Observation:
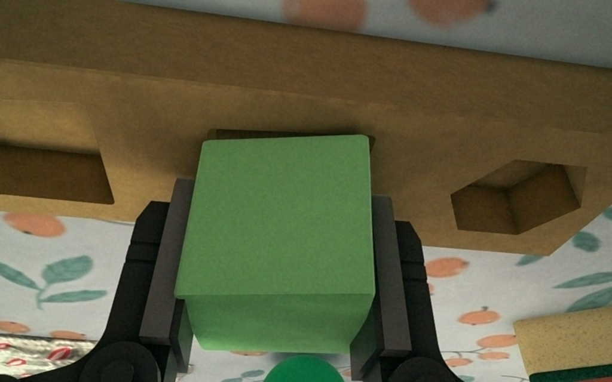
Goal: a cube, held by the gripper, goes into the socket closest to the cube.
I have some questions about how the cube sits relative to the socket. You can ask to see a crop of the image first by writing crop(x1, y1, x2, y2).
crop(130, 42, 470, 382)
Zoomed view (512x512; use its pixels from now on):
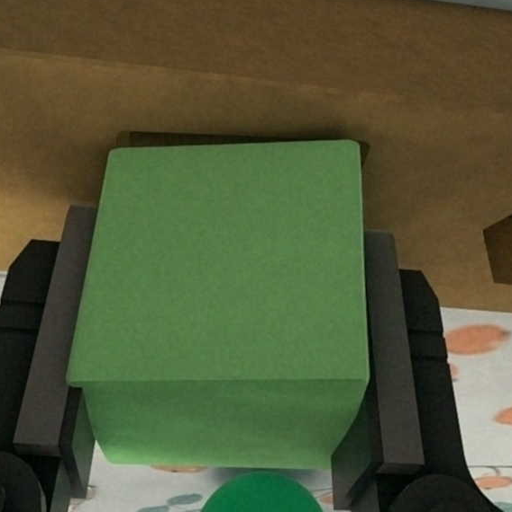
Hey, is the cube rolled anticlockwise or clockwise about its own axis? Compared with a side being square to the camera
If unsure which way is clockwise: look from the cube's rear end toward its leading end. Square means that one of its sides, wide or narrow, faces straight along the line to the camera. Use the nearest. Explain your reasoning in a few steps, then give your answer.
Across its leading end, its midline runs from (122, 205) to (344, 211)
Square to the camera, that would run from (121, 203) to (344, 213)
So it's rolled about 2° anticlockwise
Final answer: Anticlockwise
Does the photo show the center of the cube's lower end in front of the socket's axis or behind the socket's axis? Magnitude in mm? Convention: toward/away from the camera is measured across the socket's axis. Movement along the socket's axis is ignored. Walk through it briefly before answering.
Leading end at (233, 208), socket at (232, 206)
Gap along the axis ≈ 1.7 mm
Pushed straight in, it lands at (234, 200)
Its miss has a component of 6.2 px toward the viewer
Scale that way ≈ 3.55 px/mm
Offset = 6.2 / 3.55 = 1.7 mm
Final answer: In front, 1.7 mm
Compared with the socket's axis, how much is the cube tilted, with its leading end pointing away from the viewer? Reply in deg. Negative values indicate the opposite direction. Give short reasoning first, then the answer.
Leading end at (233, 208)
30 mm back along its center line: (226, 374)
If it were straight, that would be at (227, 372)
The difference has a component of 1.2 px away from the viewer
At about 2.86 px/mm, that's 1.2 / 2.86 = 0.4 mm
Its rear end leans asin(0.4 / 30) = 1° that way, so its leading end points toward the viewer
Final answer: -1
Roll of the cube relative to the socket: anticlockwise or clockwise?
Anticlockwise
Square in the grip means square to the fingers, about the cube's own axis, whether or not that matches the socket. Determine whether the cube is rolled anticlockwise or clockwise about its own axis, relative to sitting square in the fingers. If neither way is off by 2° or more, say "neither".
Anticlockwise
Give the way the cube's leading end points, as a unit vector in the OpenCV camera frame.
[0.01, -0.82, 0.58]
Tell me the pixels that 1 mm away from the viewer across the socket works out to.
3.5
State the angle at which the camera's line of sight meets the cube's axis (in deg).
53°
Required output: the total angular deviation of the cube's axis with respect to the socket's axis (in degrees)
1°
